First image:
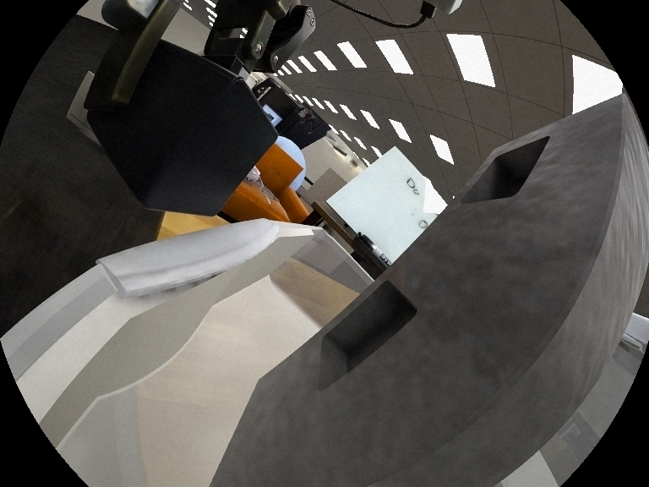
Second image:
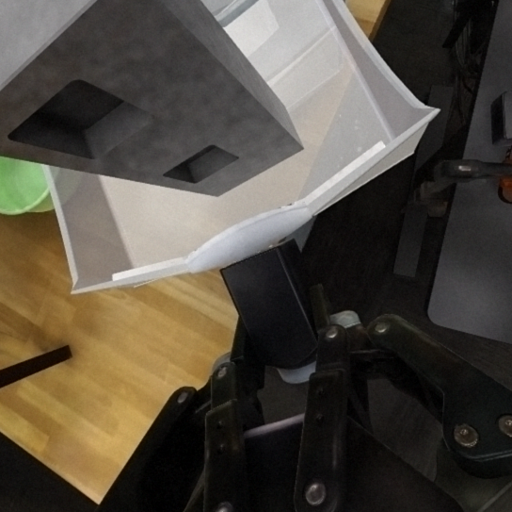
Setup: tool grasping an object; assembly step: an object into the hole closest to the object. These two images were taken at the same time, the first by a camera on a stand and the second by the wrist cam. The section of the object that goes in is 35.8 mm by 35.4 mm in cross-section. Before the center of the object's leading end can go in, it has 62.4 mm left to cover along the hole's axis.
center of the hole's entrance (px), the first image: (359, 328)
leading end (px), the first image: (222, 162)
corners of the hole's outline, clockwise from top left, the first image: (321, 337), (387, 278), (420, 310), (317, 394)
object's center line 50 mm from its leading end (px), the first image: (146, 96)
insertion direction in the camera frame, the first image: [0.70, 0.71, 0.03]
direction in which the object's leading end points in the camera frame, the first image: [0.76, 0.65, -0.02]
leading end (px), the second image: (258, 252)
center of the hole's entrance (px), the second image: (202, 166)
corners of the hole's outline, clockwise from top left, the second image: (160, 175), (211, 143), (240, 157), (195, 184)
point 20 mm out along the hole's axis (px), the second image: (215, 196)
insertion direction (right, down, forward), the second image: [-0.39, -0.91, 0.12]
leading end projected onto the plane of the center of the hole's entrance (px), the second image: (215, 151)
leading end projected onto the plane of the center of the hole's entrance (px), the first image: (388, 331)
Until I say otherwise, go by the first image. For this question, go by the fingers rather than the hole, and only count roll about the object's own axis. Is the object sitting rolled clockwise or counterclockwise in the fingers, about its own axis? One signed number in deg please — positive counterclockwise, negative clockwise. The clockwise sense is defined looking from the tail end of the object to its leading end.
8
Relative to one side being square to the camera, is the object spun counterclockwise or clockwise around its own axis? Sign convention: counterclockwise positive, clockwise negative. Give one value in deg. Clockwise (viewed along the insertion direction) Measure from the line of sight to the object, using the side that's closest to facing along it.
-5
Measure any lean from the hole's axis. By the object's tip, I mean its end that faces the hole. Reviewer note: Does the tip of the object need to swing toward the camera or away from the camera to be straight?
The tip needs to swing 4° away from the camera.
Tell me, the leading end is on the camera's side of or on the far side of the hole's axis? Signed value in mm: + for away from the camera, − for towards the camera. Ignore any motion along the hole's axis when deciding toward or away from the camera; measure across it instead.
-16.1
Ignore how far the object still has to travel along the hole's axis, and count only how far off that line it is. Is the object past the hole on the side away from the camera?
No
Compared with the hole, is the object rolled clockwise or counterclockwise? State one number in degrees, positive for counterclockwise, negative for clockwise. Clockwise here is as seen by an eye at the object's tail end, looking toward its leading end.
0
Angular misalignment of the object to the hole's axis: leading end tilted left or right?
right
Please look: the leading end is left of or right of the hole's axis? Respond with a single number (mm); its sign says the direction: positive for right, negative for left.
5.2
